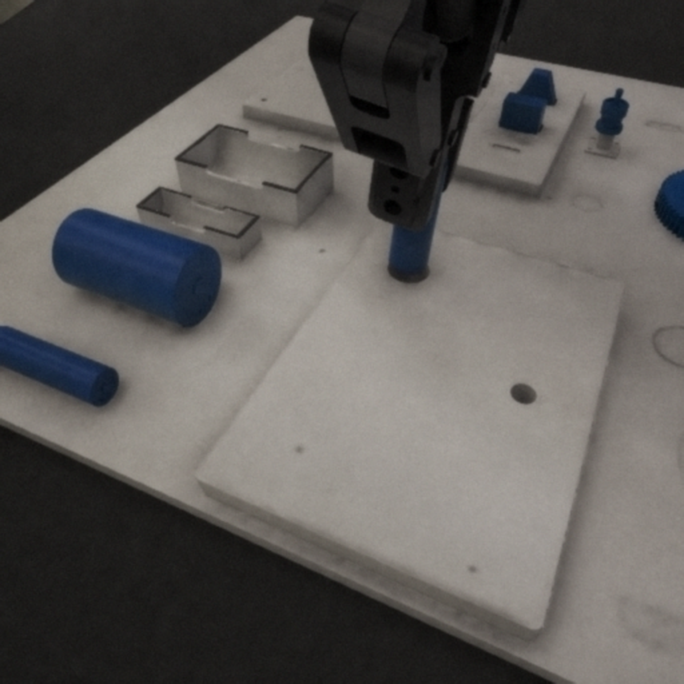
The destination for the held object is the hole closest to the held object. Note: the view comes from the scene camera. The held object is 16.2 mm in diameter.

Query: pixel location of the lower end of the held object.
[408, 261]
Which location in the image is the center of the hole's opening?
[408, 269]
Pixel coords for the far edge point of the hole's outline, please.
[410, 256]
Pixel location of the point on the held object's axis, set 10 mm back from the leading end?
[411, 243]
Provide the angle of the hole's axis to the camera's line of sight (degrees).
51 degrees
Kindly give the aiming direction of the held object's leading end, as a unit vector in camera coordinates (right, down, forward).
[-0.03, 0.57, 0.82]
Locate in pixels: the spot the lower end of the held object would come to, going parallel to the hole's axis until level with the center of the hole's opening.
[407, 268]
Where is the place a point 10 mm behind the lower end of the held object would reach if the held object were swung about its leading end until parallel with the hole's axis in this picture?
[410, 240]
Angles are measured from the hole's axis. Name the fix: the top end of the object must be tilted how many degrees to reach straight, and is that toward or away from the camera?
9 degrees away from the camera
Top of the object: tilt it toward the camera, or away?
Away
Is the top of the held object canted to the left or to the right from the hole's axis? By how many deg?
right, 3 degrees
